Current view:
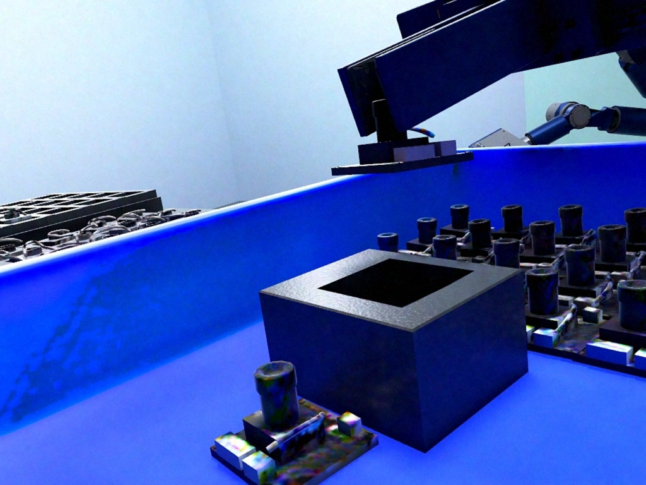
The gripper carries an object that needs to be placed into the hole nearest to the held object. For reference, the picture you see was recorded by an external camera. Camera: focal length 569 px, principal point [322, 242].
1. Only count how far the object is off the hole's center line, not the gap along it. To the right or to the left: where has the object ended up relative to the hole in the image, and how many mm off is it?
To the right, 6 mm
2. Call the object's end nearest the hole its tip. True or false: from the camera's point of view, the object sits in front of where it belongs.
False
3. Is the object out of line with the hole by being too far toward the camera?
No
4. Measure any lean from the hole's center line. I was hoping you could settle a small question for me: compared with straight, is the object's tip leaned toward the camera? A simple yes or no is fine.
Yes
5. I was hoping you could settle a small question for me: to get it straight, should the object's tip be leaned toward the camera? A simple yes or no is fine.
No
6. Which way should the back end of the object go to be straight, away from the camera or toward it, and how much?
Toward the camera, 4 degrees.
